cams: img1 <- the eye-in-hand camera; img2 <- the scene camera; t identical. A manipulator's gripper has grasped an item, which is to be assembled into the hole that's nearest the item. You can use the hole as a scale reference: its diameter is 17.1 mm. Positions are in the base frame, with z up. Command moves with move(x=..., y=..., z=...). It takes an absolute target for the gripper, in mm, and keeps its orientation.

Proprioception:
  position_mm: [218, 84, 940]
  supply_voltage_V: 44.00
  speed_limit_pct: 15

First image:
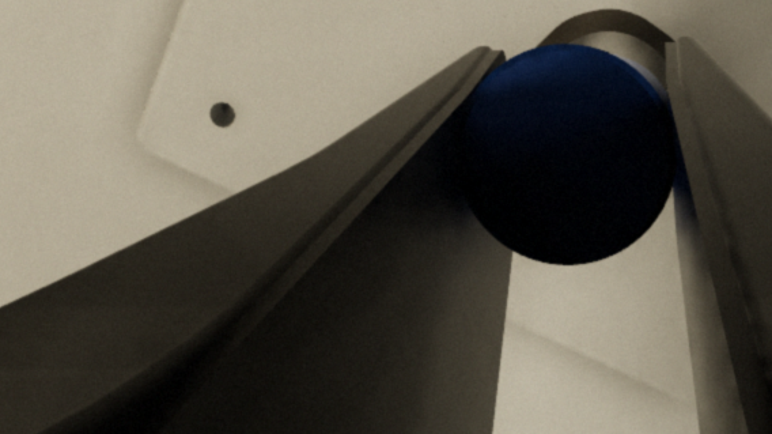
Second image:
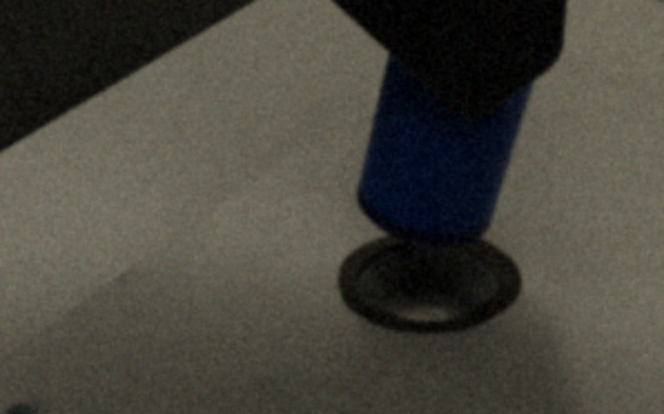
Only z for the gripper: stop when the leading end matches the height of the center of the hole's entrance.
move(x=218, y=84, z=930)
